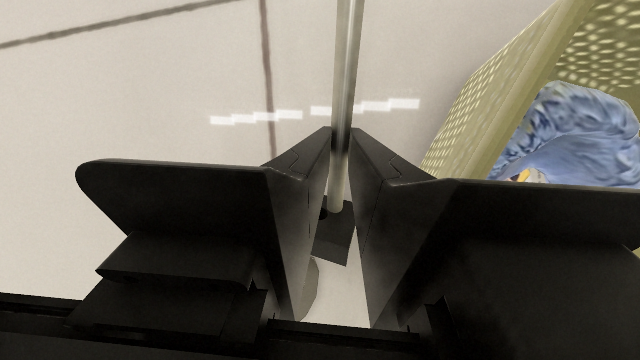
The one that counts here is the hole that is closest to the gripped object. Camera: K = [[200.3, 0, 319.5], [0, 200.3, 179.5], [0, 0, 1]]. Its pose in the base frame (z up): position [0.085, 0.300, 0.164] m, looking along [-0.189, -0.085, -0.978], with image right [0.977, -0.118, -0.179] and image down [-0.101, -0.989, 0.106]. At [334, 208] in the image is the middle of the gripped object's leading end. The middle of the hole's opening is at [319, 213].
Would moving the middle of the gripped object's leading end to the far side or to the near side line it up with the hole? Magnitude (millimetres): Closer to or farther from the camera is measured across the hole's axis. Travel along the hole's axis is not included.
0 mm
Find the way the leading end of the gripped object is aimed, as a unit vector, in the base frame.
[-0.21, -0.88, -0.43]
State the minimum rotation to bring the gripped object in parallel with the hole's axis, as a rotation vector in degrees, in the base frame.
[6, -1, 0]
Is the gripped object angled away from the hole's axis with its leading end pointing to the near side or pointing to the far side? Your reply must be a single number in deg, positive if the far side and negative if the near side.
-6
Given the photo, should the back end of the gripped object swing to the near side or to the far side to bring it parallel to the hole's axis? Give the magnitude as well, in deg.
near side, 6°
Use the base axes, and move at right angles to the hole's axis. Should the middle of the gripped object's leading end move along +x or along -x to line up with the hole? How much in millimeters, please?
-x, 9 mm
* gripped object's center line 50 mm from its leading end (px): [341, 124]
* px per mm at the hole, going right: 1.6
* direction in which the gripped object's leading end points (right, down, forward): [-0.02, 0.85, 0.53]
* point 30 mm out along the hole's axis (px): [319, 174]
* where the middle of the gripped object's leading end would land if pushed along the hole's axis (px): [333, 214]
